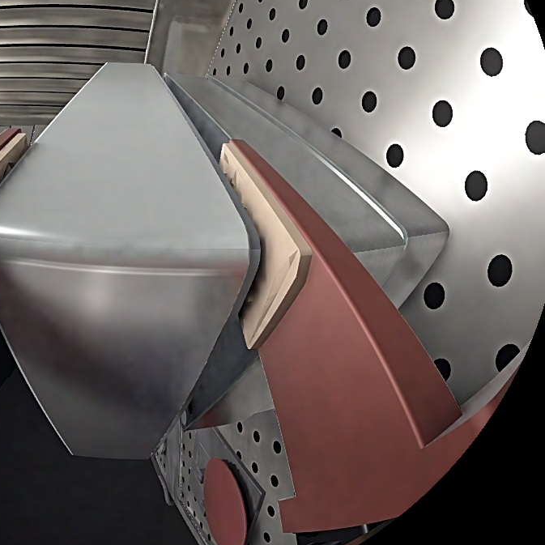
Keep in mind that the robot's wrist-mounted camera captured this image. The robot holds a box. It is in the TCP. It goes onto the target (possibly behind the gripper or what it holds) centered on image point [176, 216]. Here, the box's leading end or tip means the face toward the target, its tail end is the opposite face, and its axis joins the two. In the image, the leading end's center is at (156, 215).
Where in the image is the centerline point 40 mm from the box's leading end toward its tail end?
(92, 212)
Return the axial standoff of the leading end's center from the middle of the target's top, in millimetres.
18.2 mm
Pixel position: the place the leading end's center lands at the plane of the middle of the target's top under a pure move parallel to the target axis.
(184, 216)
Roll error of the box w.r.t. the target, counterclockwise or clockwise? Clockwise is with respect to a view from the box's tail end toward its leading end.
Counterclockwise
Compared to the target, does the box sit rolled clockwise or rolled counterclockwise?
Counterclockwise
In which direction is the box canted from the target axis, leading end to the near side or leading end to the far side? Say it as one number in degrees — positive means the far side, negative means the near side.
-5
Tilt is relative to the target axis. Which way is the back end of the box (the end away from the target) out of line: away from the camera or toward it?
Away from the camera
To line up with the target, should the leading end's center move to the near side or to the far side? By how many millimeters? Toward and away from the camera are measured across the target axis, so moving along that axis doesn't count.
Unclear from this view: somewhere between 13.0 mm to the far side and 26.0 mm to the far side. I'd look again from closer, or from another side.
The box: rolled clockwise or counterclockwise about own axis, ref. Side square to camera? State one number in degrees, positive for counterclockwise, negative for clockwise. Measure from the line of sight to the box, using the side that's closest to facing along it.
-34
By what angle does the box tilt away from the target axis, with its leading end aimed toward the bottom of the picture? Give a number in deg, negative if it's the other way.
0
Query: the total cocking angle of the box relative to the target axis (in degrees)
5°
